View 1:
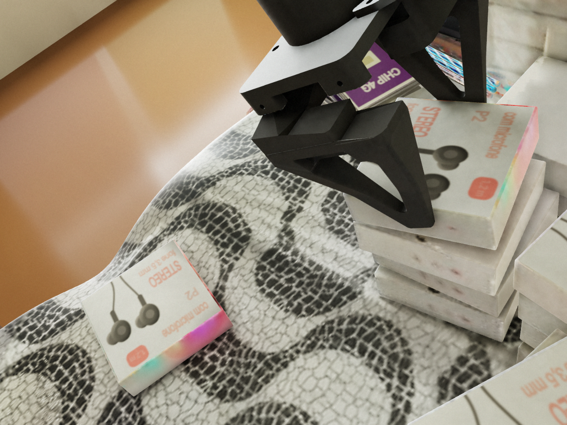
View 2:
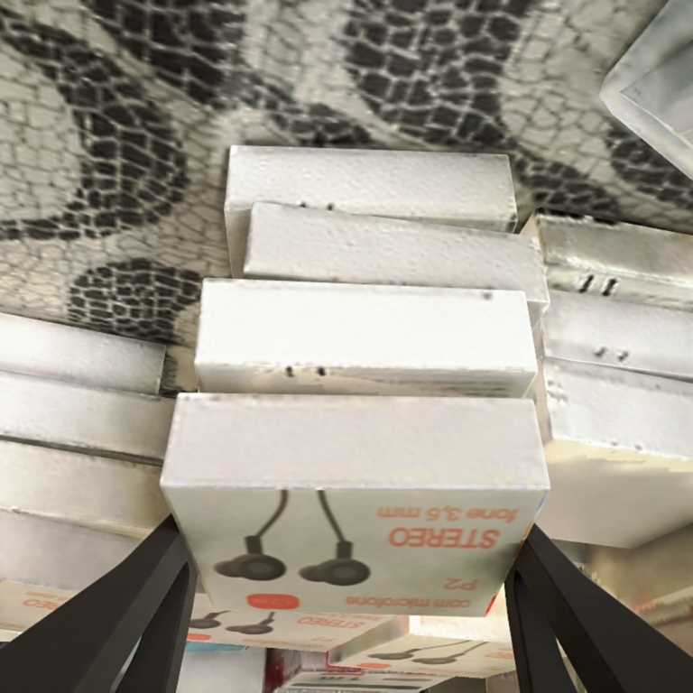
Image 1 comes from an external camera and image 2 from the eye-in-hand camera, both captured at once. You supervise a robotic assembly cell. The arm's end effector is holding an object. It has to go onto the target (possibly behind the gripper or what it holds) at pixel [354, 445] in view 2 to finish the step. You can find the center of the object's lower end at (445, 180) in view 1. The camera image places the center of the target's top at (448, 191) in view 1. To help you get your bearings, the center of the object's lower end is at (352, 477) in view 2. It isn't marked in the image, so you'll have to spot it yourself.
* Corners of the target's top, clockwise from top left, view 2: (192, 363), (537, 375), (466, 502), (223, 496)
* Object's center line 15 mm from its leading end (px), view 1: (440, 160)
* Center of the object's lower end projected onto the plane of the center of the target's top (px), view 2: (352, 443)
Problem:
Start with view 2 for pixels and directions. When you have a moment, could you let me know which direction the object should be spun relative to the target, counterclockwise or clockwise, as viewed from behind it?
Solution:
Clockwise
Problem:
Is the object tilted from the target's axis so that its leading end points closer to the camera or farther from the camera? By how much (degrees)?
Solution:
6° farther
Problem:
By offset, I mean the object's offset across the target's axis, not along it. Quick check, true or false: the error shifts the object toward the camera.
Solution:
True
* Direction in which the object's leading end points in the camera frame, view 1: [0.34, 0.64, 0.69]
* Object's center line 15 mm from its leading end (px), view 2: (351, 533)
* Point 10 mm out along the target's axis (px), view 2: (354, 482)
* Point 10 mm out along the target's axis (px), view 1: (447, 179)
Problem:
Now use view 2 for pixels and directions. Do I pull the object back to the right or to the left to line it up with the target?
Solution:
right
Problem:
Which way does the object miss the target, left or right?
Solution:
left
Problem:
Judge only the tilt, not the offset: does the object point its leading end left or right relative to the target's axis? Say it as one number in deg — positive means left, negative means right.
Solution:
-1
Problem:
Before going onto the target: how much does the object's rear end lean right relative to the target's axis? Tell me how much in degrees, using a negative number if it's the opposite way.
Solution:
-1
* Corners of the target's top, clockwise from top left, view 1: (411, 131), (545, 160), (495, 267), (352, 222)
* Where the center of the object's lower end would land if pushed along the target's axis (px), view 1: (446, 192)
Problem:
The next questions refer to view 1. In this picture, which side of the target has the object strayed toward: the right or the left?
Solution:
It has strayed toward the left.
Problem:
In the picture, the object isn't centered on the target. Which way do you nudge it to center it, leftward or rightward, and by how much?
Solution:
Rightward, 1.2 mm
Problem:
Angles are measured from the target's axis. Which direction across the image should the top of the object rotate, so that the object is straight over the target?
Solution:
Right
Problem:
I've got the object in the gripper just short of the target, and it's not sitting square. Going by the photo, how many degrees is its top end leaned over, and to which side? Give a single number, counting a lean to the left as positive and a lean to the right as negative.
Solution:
6°
